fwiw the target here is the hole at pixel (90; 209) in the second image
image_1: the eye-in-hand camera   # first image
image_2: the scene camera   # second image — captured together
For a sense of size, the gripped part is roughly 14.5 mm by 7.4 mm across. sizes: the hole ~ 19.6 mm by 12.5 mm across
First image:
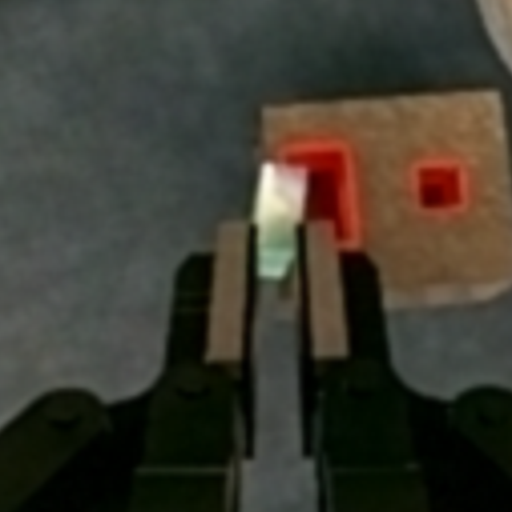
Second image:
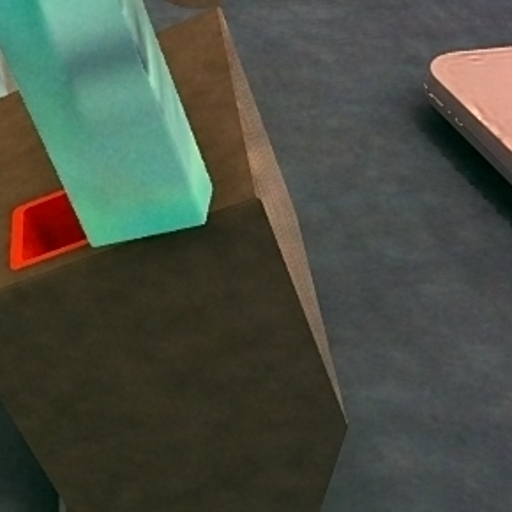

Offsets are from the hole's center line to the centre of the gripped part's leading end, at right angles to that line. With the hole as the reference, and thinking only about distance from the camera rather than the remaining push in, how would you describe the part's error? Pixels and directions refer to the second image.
Closer to the camera than the target
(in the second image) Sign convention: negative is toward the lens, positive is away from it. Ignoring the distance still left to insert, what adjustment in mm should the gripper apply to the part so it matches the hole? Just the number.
13.3
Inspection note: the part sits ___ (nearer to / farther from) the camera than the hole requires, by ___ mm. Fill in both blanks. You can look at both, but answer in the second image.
Nearer to, 13.3 mm
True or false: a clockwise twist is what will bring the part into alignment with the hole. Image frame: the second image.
False
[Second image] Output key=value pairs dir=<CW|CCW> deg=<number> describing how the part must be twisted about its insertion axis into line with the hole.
dir=CCW deg=12
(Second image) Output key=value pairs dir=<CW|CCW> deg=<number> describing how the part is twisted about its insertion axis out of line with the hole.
dir=CW deg=12
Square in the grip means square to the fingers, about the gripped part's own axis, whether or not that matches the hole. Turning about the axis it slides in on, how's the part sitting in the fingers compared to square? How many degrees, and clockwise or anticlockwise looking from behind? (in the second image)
7 degrees clockwise
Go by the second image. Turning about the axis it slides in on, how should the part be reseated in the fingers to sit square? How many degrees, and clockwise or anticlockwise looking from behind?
7 degrees anticlockwise
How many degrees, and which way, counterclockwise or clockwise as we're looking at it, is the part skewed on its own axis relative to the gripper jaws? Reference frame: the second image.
7 degrees clockwise
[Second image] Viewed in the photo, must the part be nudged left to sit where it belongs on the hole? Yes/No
Yes
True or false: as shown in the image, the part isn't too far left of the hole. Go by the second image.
True
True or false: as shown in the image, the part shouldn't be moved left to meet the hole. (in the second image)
False
